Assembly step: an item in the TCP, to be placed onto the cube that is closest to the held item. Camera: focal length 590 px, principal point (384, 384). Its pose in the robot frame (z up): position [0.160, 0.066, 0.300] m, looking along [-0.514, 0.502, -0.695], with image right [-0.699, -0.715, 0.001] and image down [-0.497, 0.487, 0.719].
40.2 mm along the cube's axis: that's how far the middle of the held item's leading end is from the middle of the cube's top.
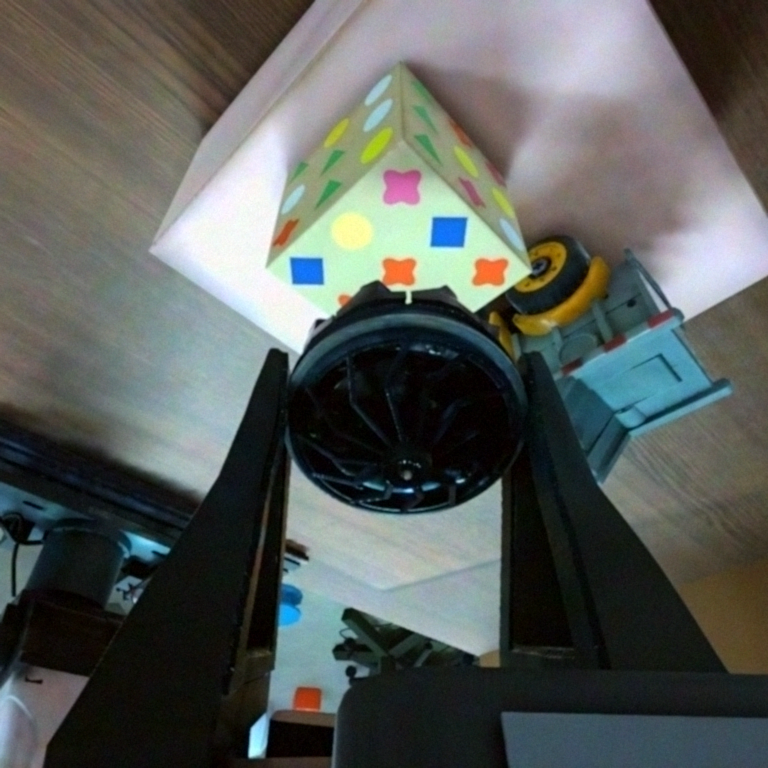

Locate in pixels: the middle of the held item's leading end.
(403, 369)
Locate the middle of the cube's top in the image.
(398, 272)
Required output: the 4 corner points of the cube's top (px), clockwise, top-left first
(262, 271), (403, 136), (534, 273), (395, 369)
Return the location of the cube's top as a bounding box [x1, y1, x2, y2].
[262, 136, 534, 369]
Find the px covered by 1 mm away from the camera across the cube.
2.9
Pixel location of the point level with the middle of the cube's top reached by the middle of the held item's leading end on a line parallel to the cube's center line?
(400, 271)
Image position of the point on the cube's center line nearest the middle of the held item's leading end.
(401, 370)
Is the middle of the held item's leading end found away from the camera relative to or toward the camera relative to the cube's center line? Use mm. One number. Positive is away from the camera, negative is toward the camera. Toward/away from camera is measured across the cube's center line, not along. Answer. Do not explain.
-0.3
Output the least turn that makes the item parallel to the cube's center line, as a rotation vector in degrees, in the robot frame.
[-9, -9, 0]
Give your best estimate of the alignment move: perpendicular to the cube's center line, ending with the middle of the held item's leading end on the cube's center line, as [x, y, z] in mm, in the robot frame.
[0.1, 0.5, 0.0]
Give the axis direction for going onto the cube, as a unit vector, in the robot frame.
[0.00, 0.00, -1.00]
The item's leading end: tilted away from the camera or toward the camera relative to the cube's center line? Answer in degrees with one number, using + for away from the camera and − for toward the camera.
13
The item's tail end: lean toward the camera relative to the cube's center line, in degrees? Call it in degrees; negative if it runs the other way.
13
